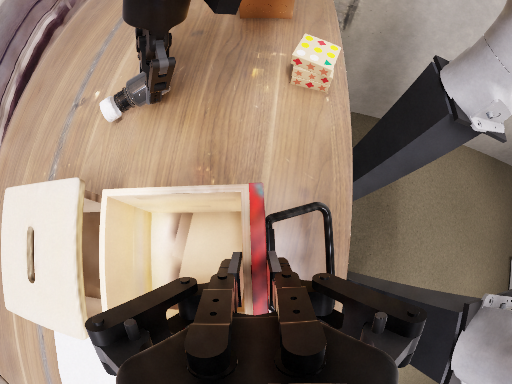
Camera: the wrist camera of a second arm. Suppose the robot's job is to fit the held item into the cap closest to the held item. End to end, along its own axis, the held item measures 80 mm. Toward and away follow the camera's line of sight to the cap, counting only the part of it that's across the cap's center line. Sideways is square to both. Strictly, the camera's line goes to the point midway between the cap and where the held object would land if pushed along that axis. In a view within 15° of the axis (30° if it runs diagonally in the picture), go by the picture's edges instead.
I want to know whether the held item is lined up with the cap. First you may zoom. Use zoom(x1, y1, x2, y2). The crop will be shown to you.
zoom(90, 50, 190, 150)
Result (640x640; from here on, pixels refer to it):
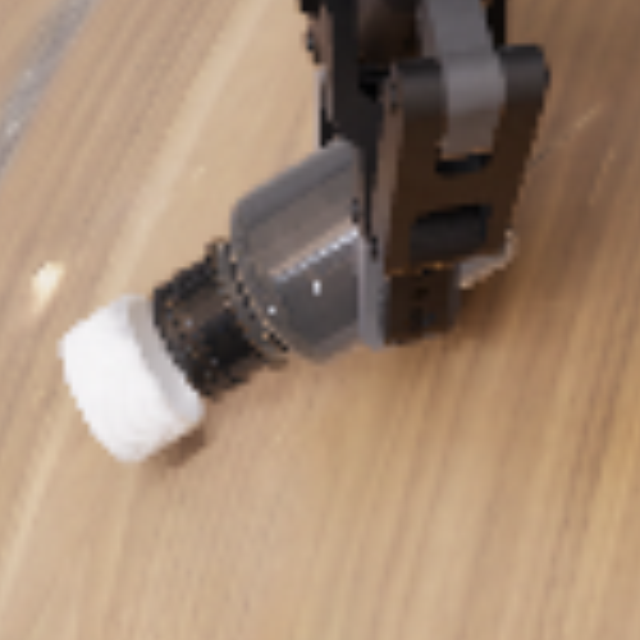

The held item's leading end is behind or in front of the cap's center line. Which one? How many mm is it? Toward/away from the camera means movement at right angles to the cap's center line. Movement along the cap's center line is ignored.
Unclear from this view: somewhere between 13 mm in front and 11 mm behind. A closer look or another angle would help.

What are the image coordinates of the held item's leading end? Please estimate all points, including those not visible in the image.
(185, 344)

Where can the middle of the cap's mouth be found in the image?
(164, 358)

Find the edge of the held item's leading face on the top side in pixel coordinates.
(153, 287)

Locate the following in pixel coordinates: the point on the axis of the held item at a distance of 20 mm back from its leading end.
(254, 299)

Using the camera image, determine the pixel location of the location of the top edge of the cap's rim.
(132, 297)

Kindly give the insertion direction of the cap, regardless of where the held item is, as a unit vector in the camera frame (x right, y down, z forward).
[-0.89, 0.45, -0.10]

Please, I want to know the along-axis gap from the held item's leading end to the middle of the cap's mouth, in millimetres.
6

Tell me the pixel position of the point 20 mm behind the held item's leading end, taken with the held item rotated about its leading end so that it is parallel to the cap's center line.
(257, 302)

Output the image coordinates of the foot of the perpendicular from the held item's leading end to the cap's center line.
(183, 346)

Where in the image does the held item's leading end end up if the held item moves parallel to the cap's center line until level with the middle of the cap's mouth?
(166, 356)
